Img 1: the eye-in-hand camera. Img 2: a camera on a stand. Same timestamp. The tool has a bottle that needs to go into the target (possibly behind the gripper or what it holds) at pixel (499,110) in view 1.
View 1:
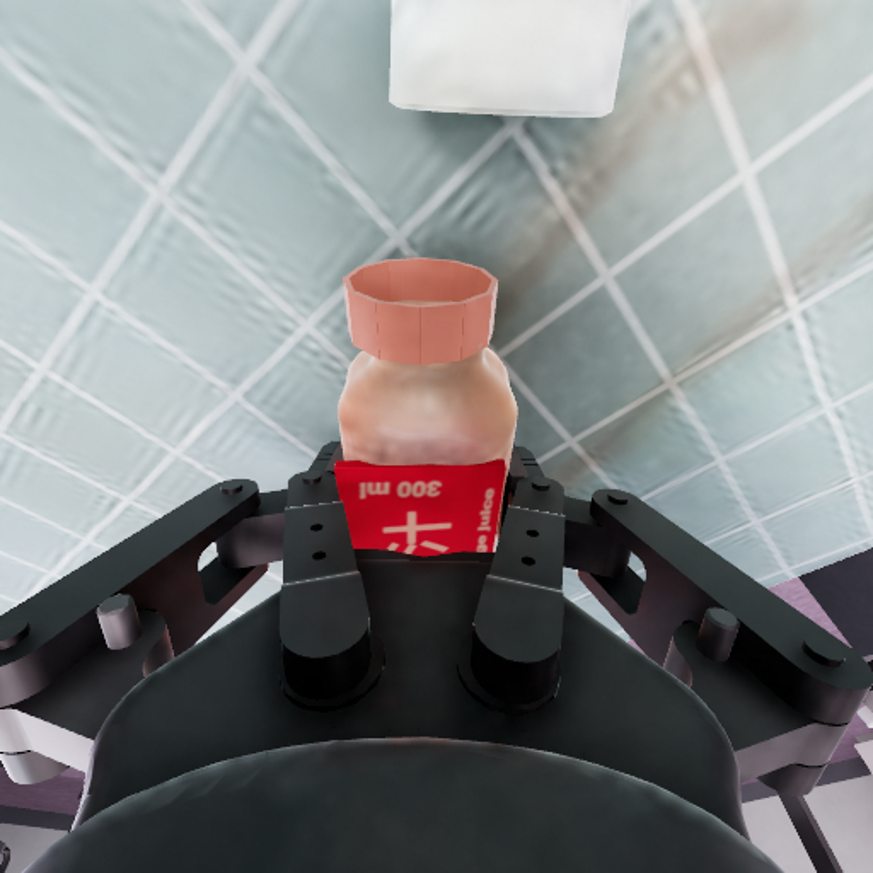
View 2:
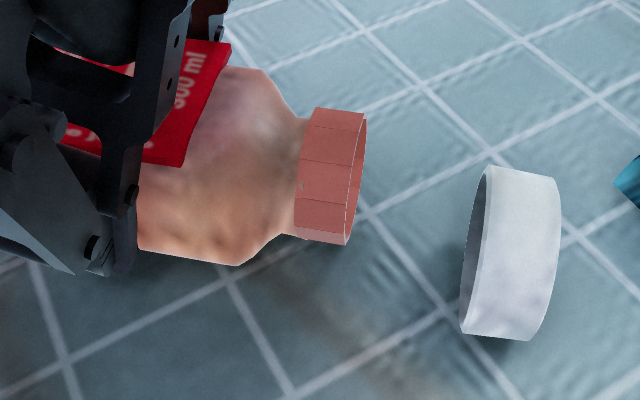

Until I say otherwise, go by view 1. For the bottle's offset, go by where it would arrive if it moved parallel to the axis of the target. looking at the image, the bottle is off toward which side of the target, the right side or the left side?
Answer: the left side
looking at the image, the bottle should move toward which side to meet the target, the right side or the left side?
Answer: the right side
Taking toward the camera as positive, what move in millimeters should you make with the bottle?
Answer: -2.7 mm
